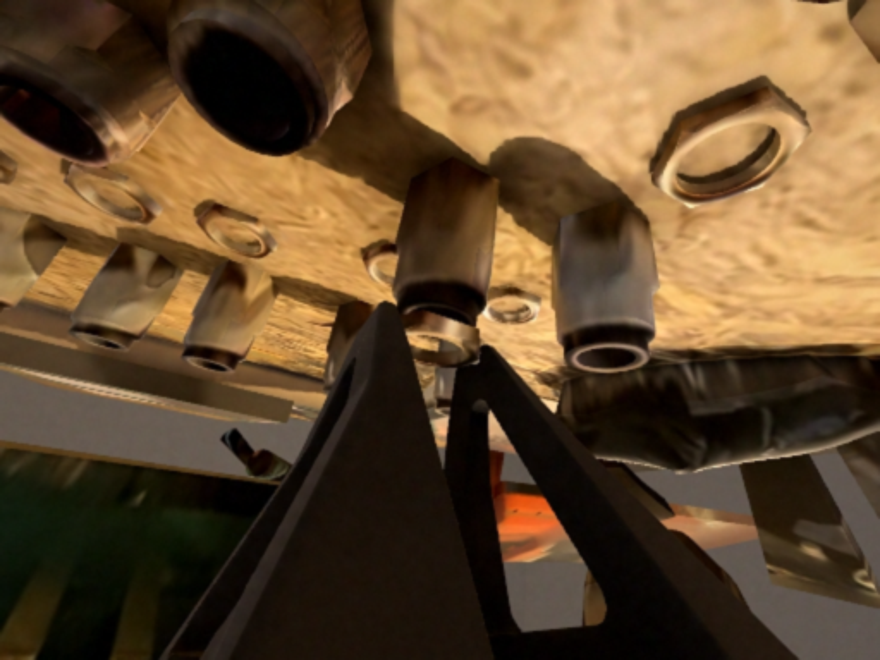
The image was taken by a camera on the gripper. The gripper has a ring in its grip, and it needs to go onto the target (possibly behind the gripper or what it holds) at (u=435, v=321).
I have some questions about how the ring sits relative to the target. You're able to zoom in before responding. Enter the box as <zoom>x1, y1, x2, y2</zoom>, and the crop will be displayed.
<zoom>340, 230, 520, 410</zoom>
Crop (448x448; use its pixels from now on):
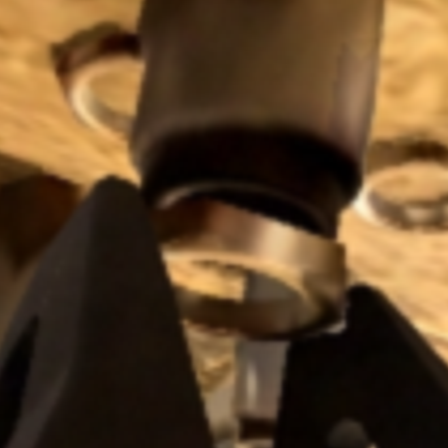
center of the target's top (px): (236, 226)
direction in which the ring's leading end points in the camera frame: [0.15, -0.89, 0.42]
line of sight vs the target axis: 63°
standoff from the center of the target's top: 2.8 mm
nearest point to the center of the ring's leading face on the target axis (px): (232, 250)
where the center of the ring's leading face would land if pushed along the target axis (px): (231, 241)
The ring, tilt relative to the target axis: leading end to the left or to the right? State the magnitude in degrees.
1° right
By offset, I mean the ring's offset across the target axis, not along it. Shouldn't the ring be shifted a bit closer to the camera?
Yes
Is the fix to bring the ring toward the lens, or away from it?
Toward the lens, 3.8 mm.
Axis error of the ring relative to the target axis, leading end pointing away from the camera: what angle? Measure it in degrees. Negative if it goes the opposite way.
-1
